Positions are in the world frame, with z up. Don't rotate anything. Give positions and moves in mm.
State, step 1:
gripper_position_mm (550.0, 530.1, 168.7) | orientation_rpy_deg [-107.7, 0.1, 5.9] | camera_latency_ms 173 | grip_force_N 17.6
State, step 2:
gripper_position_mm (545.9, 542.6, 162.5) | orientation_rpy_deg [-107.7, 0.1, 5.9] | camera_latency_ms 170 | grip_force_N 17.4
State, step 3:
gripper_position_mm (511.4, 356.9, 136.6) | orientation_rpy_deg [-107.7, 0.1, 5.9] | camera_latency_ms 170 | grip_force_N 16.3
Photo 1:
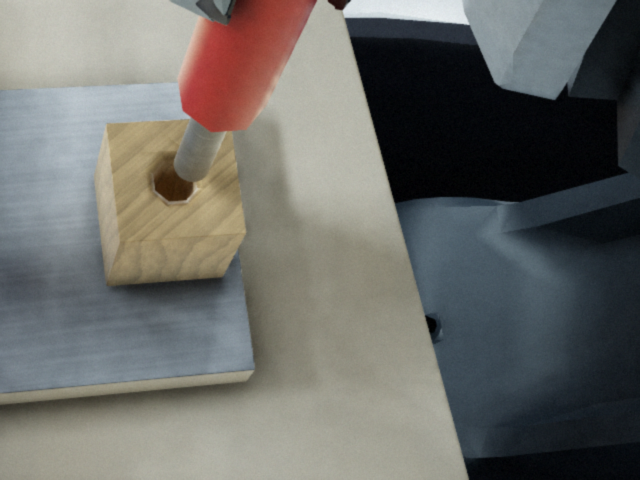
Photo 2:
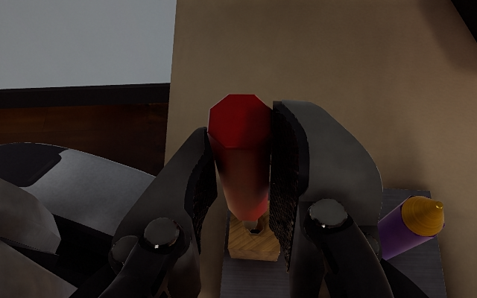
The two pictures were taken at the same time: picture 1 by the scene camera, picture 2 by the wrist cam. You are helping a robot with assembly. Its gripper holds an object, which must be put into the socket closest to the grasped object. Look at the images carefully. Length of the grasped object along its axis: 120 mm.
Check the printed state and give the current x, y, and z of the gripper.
(511.4, 356.9, 136.6)

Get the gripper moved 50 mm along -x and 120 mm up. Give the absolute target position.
(461.4, 356.9, 256.6)

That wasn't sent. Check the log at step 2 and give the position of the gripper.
(545.9, 542.6, 162.5)
